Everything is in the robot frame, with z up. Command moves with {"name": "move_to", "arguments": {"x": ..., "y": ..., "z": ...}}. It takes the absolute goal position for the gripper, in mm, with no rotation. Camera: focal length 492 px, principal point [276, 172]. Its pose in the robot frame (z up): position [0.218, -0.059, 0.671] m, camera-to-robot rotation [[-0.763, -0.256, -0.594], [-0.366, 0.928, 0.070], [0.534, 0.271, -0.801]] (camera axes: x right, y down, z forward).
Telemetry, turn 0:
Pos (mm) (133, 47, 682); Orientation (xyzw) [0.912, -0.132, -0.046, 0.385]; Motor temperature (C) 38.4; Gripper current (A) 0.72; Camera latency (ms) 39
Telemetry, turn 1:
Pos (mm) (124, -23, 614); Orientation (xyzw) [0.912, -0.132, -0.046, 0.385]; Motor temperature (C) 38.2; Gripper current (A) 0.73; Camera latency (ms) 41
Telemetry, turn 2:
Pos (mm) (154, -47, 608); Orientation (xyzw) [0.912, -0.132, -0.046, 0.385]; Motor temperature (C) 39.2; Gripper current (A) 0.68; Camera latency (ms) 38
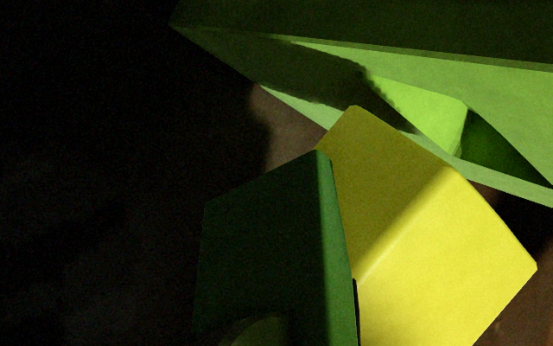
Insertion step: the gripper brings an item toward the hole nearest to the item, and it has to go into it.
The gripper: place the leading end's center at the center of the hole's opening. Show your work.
Now at (154, -47, 608)
Move by (-4, -9, -6)
x: 154 - 4 = 150
y: -47 - 9 = -56
z: 608 - 6 = 602
Final answer: {"name": "move_to", "arguments": {"x": 150, "y": -56, "z": 602}}
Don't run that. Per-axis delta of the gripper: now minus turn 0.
(21, -94, -74)
